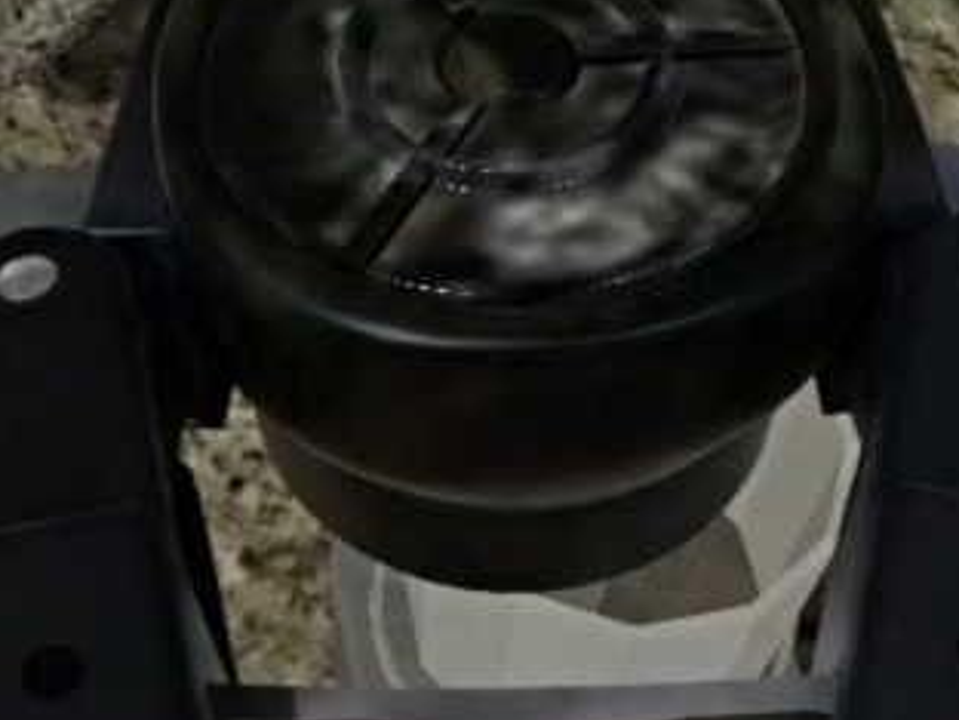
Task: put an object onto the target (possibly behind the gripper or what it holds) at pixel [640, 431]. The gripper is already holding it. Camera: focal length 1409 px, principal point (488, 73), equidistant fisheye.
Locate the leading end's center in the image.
(512, 364)

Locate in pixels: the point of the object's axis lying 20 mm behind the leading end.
(510, 223)

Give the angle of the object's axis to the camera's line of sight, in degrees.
33

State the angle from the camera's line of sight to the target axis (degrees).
32

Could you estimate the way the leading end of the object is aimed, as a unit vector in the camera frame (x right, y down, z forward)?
[0.02, 0.71, 0.70]

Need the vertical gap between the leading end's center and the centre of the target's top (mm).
4

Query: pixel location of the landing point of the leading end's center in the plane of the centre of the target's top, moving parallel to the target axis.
(509, 391)

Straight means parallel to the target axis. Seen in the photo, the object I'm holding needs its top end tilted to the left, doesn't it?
No

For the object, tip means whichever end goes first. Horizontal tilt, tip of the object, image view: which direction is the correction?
Left

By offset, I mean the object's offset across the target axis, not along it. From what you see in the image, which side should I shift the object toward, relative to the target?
The right

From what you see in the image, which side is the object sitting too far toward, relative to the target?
The left

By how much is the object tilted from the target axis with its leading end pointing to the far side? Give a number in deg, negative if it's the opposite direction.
+1

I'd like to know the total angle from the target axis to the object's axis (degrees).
5
